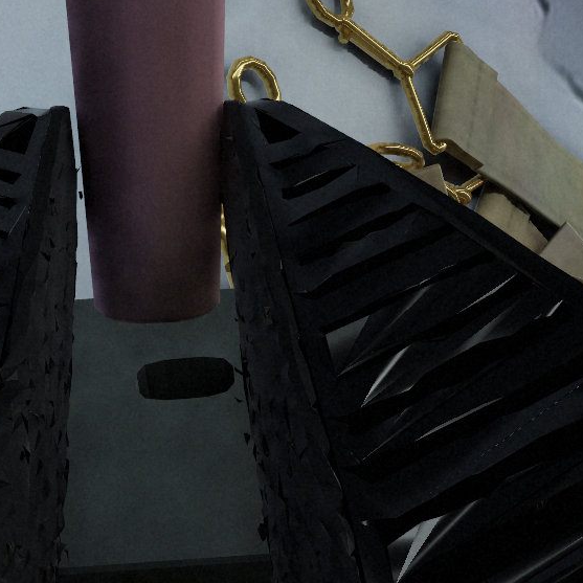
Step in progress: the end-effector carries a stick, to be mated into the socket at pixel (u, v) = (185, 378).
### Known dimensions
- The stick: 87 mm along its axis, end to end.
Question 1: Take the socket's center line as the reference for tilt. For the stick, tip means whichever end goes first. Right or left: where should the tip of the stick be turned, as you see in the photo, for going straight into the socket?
right
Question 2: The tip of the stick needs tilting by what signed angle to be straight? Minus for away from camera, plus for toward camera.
-2°
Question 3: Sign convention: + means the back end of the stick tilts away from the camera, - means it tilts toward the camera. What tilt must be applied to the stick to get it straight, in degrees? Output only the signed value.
-2
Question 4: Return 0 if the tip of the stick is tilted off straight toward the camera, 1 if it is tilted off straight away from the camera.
0
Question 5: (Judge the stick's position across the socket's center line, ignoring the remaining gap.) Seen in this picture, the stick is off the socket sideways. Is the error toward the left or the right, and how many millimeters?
Toward the left, 2 mm
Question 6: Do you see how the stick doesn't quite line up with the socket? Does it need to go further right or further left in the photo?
It needs to go further right.
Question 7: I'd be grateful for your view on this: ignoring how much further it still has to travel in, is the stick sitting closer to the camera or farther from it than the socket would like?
closer
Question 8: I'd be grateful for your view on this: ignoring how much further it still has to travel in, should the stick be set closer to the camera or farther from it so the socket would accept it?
farther
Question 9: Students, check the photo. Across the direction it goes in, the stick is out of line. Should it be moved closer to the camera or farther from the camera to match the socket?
Farther
